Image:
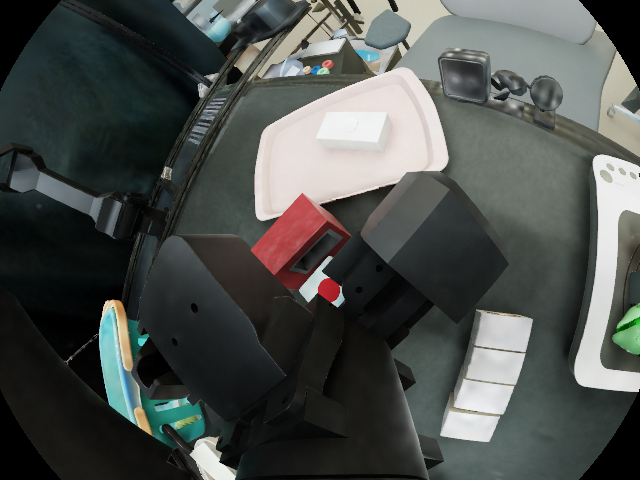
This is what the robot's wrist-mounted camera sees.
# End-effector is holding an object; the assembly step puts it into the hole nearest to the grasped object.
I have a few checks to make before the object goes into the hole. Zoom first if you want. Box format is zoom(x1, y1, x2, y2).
zoom(260, 210, 370, 320)
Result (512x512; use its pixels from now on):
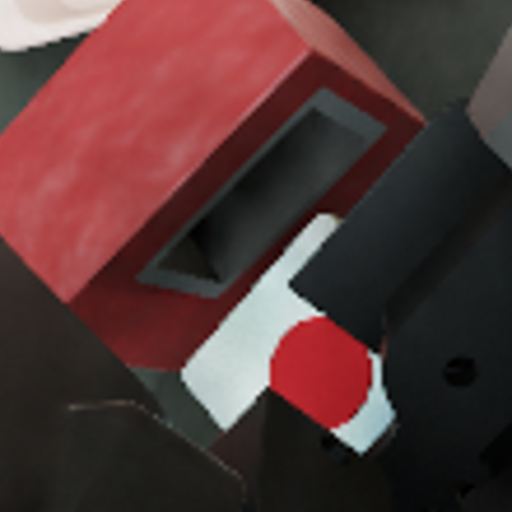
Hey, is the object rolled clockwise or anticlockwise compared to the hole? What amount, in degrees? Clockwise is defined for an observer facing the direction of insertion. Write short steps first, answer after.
Across its leading end, its midline runs from (210, 376) to (349, 218)
Matched to the hole, that would run from (209, 375) to (349, 218)
So it's rolled about 0°
So: 0°
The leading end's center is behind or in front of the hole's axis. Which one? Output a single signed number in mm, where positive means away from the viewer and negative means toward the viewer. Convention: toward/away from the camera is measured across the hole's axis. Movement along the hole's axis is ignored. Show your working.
Leading end at (278, 299), hole at (264, 201)
Gap along the axis ≈ 16.8 mm
Pushed straight in, it lands at (227, 230)
Its miss has a component of 0.3 px away from the viewer
Scale that way ≈ 2.61 px/mm
Offset = 0.3 / 2.61 = 0.1 mm
So: 0.1
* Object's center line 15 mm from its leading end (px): (333, 359)
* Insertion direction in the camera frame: [-0.54, -0.67, 0.50]
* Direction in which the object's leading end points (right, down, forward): [-0.62, -0.62, 0.48]
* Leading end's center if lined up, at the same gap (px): (317, 269)
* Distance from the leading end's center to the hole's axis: 8.5 mm
